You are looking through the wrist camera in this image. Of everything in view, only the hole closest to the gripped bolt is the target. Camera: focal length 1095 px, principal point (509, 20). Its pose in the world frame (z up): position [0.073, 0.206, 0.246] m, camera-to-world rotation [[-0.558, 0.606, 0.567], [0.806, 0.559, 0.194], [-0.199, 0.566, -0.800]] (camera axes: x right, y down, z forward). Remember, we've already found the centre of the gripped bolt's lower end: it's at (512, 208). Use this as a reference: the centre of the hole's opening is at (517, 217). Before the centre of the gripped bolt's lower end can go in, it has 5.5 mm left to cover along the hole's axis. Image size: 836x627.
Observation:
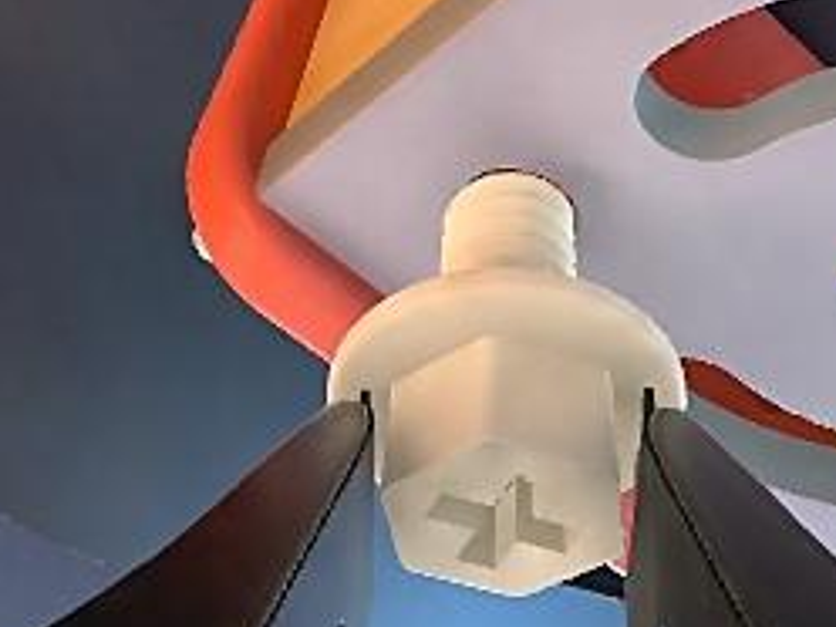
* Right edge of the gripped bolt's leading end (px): (568, 217)
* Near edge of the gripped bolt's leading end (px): (523, 164)
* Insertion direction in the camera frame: [0.20, -0.57, 0.80]
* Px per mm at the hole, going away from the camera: 5.8
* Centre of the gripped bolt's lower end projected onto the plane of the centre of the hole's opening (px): (521, 174)
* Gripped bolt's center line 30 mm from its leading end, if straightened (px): (447, 441)

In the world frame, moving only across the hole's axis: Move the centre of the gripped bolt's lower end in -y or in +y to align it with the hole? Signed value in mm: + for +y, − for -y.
3.7

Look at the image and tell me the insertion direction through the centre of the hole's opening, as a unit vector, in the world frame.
[0.00, 0.00, -1.00]

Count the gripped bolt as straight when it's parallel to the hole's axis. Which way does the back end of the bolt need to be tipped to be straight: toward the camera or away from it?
The back end needs to be tipped away from the camera.

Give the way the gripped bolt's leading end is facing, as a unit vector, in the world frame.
[0.15, -0.13, -0.98]

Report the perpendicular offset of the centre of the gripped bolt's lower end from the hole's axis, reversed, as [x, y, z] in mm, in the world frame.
[6.1, 3.7, 0.0]

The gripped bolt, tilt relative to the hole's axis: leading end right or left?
Left

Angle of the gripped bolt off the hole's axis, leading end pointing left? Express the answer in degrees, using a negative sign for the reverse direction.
10

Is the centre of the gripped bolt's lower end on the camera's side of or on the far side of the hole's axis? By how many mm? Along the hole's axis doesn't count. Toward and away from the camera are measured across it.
Camera's side, 7.0 mm

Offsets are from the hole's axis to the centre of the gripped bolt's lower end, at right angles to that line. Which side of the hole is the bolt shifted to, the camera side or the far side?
The camera side, 7.0 mm.
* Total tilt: 11°
